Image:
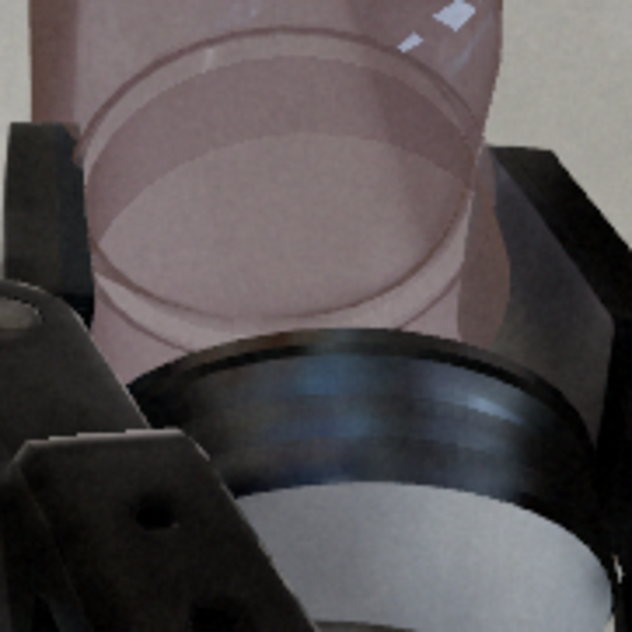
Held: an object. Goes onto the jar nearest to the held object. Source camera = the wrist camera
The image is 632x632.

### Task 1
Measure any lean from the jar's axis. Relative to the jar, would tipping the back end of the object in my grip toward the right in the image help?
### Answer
Yes
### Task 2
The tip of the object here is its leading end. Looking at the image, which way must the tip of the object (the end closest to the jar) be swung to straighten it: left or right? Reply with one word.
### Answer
left
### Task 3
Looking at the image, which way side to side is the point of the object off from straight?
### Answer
Right
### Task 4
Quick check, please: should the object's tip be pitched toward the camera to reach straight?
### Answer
No
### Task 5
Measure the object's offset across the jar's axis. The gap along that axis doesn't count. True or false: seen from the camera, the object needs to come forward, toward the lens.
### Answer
True
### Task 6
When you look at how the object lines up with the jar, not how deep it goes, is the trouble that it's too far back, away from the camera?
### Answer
Yes
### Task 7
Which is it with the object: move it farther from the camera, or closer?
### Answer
Move it closer to the camera, 7.8 mm.
